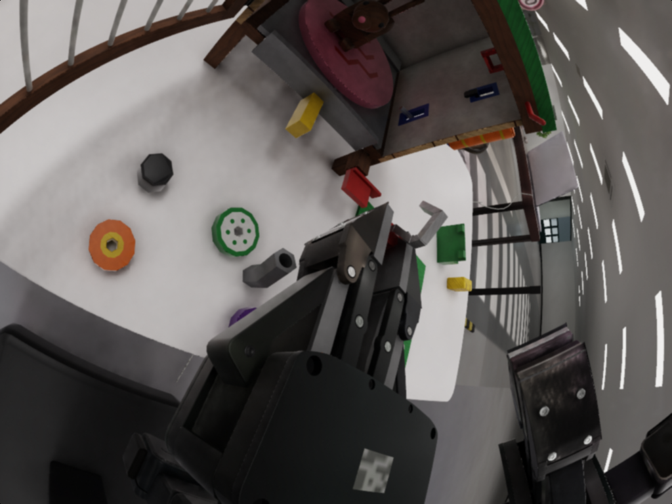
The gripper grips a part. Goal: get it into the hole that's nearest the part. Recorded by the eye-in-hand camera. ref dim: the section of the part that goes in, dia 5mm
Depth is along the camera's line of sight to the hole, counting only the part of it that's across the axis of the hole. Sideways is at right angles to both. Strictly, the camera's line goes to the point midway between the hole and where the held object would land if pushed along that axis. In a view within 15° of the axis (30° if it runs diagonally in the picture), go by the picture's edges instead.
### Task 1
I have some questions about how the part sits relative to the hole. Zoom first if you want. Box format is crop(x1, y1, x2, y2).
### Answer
crop(240, 220, 340, 320)
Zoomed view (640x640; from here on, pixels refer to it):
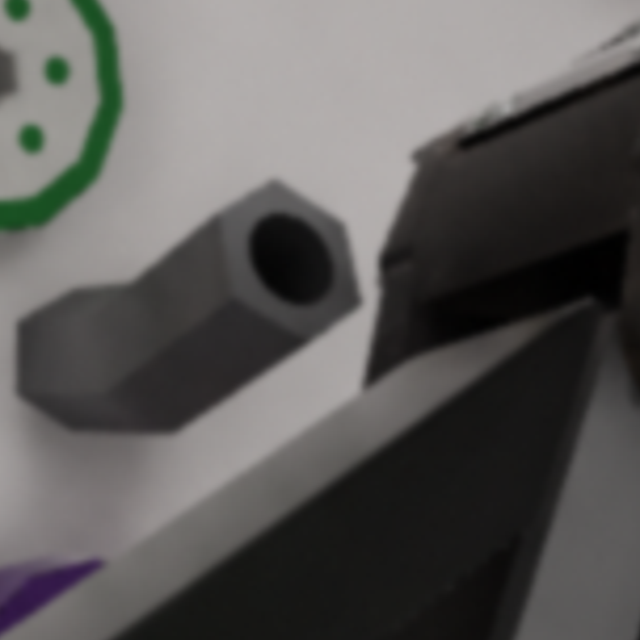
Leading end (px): (383, 282)
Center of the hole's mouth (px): (291, 259)
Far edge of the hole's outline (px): (322, 238)
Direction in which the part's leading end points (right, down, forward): [-0.71, 0.25, 0.66]
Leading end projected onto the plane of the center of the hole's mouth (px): (372, 290)
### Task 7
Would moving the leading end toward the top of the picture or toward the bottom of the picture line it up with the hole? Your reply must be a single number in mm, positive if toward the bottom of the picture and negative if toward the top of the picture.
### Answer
-7
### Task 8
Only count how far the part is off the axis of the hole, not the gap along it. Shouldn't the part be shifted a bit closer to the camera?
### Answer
Yes
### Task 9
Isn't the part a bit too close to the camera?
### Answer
No
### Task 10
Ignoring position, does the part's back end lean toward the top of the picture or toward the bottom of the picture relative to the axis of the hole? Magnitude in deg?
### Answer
Hard to tell from this view: probably between 1° up and 29° down. A closer look or another angle would help.
